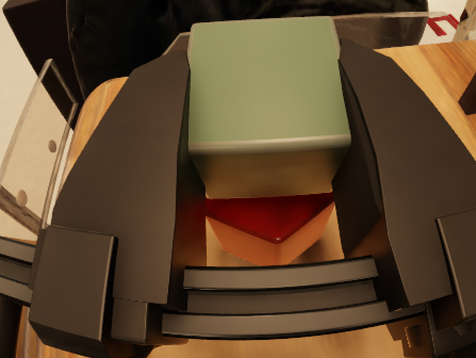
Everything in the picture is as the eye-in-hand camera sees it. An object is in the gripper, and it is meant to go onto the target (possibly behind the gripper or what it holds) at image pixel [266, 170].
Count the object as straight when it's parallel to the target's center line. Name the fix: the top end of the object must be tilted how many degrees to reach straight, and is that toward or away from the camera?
9 degrees away from the camera
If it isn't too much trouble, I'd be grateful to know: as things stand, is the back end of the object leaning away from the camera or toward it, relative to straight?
Toward
